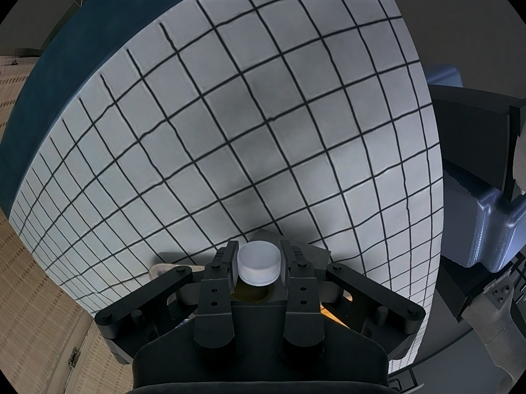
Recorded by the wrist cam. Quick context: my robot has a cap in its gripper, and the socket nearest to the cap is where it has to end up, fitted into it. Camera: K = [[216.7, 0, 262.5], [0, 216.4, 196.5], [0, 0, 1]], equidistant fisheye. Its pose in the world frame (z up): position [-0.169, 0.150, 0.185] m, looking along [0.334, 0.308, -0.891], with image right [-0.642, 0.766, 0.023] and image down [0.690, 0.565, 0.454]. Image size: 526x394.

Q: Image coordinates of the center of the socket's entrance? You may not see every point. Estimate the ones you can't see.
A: (249, 284)
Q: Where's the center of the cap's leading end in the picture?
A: (259, 270)
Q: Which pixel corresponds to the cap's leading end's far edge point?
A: (260, 256)
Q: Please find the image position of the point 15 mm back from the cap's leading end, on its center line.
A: (258, 255)
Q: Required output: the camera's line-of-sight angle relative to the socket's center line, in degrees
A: 40°
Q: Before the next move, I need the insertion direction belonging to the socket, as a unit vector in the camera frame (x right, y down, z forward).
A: [-0.10, 0.89, 0.45]
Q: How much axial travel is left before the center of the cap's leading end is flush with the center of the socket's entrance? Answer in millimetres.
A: 15.6 mm
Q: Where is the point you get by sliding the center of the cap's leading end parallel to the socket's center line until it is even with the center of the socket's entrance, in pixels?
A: (257, 283)
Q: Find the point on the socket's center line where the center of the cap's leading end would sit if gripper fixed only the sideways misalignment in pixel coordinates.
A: (250, 271)
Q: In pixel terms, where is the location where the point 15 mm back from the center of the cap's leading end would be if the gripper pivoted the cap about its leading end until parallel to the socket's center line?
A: (261, 255)
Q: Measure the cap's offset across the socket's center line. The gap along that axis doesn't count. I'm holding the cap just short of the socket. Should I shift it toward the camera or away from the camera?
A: I should shift it toward the camera.
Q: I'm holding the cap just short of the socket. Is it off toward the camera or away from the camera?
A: It's off away from the camera.
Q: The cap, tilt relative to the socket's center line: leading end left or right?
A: right
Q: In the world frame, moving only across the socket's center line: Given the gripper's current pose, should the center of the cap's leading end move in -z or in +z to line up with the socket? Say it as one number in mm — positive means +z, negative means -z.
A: 1.6
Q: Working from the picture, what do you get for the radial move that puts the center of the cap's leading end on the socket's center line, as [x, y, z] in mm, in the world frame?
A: [3.5, -5.2, 1.6]
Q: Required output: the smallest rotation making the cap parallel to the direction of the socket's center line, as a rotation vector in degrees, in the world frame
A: [0, 0, -6]
